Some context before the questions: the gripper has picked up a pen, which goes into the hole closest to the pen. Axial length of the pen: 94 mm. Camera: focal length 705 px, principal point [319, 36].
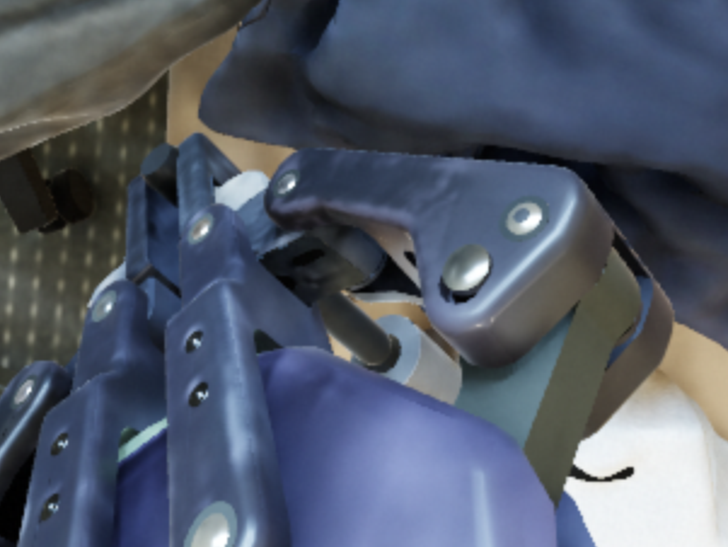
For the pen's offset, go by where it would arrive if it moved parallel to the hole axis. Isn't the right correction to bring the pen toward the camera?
No

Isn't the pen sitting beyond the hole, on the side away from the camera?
No
